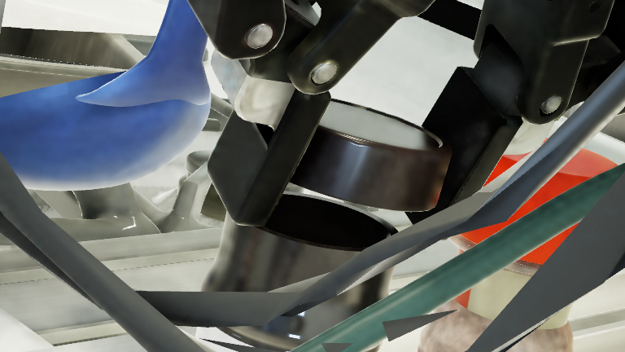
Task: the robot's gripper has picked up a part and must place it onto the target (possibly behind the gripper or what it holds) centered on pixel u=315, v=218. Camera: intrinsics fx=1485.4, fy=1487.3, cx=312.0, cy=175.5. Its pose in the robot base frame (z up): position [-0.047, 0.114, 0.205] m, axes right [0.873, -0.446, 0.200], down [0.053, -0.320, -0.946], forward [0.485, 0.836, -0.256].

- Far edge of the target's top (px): (320,195)
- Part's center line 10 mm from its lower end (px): (353,136)
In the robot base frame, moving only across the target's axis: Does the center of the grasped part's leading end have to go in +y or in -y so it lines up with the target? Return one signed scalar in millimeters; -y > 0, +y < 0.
2
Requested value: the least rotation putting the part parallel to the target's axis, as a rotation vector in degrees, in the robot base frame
[0, -4, 0]
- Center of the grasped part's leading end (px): (341,177)
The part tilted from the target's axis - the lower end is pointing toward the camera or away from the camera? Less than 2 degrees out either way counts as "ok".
Toward
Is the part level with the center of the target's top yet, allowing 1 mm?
No
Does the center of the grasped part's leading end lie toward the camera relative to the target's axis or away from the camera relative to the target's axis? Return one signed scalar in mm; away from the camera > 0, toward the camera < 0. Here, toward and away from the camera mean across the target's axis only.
5
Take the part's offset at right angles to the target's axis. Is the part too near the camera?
No
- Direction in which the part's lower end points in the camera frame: [-0.26, 0.94, 0.22]
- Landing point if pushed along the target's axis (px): (333,216)
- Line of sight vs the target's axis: 73.6 degrees
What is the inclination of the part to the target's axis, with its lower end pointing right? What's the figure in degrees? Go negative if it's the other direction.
-3.6
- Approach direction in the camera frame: [-0.20, 0.95, 0.26]
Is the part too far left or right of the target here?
right
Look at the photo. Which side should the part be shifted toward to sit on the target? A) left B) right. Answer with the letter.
A
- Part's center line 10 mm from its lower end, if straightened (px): (350,136)
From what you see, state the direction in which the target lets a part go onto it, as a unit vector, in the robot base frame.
[0.00, 0.00, -1.00]
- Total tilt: 4.4 degrees
